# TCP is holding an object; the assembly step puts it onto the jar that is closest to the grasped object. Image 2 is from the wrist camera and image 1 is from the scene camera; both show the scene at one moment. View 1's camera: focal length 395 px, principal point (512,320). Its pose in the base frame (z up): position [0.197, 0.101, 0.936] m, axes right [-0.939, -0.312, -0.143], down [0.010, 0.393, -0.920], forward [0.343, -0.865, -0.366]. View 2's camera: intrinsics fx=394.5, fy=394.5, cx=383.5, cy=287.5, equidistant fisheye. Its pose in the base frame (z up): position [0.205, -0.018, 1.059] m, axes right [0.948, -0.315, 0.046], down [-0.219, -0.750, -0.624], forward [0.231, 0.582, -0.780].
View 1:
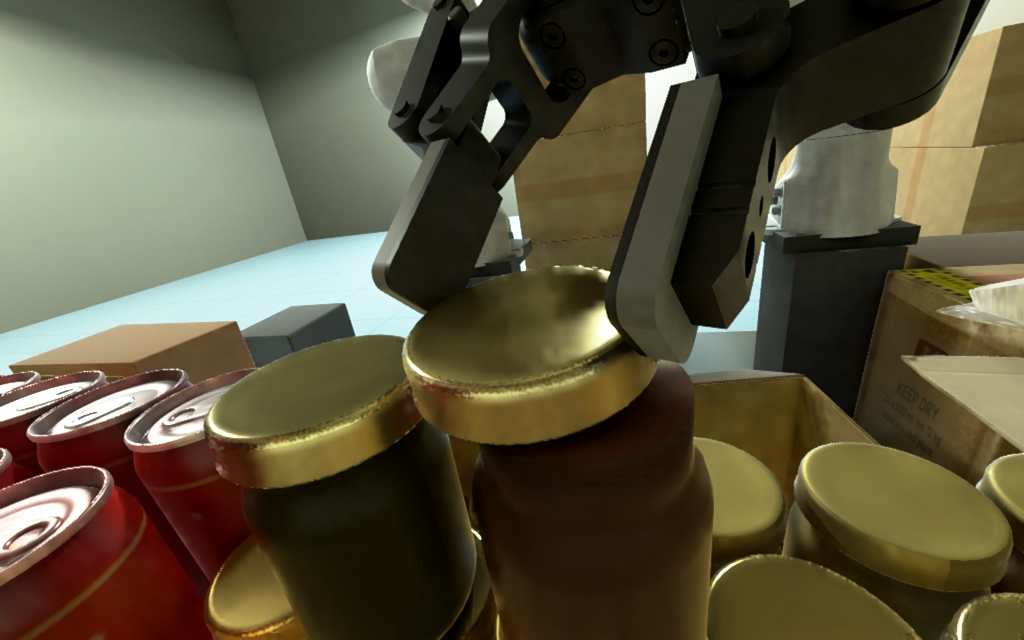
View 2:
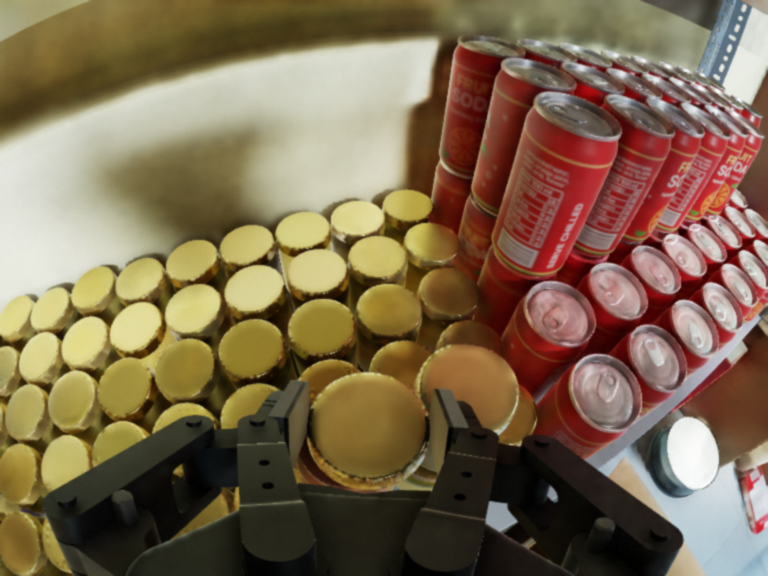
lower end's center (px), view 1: (532,355)
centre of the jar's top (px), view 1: (576,384)
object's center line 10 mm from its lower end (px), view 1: (522,314)
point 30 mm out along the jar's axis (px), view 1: (562,235)
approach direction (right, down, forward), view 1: [0.14, 0.92, 0.37]
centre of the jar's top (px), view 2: (344,436)
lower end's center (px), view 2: (368,433)
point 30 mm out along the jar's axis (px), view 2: (341,412)
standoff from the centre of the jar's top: 4.6 mm
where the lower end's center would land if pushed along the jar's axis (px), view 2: (368,436)
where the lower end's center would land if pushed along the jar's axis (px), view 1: (534,374)
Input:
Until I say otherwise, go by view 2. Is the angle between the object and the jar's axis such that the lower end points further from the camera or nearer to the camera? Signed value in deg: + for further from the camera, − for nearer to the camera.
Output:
-6.6
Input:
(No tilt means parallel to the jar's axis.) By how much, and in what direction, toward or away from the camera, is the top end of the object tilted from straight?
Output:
6.6° away from the camera
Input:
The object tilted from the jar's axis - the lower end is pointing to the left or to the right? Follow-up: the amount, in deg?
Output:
1.1° left
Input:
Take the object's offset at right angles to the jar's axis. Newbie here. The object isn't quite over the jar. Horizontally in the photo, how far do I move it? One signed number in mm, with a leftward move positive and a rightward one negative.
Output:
+10.0 mm
